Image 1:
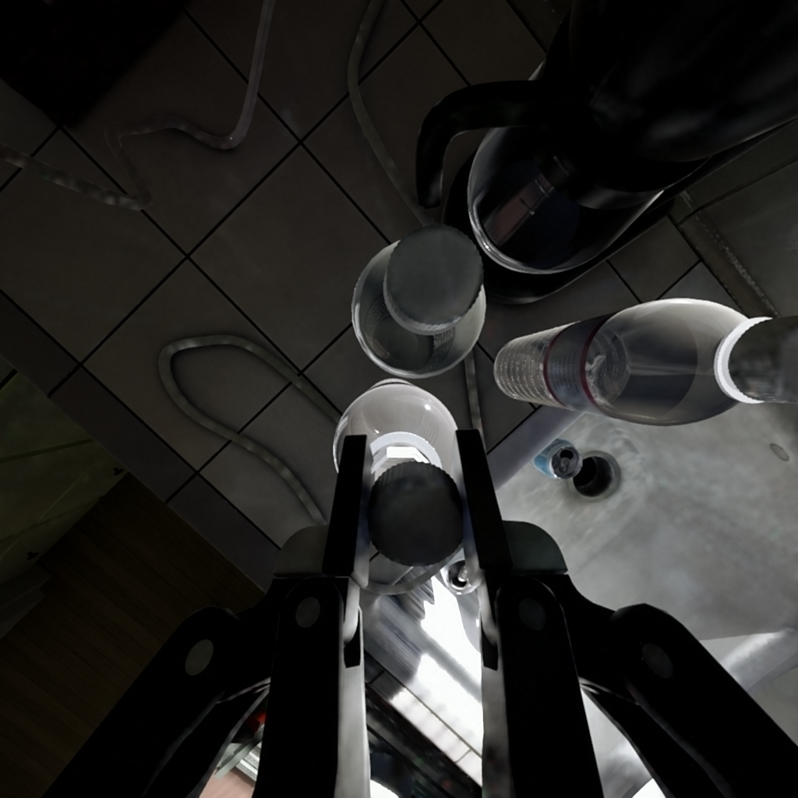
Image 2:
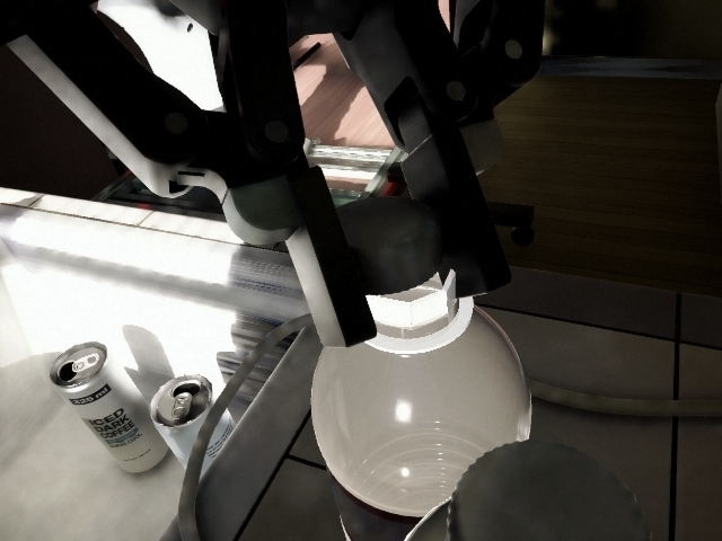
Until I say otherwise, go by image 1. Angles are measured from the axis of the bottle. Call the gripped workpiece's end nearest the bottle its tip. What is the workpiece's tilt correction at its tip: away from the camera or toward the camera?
The tip needs 5° away from the camera.

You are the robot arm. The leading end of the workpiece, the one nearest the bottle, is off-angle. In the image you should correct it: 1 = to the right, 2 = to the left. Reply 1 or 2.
2

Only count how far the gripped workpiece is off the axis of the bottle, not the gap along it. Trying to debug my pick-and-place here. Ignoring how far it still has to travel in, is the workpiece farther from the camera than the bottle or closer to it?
Farther

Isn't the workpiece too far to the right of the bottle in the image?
Yes

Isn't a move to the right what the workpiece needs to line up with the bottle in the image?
No

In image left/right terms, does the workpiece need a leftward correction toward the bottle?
Yes
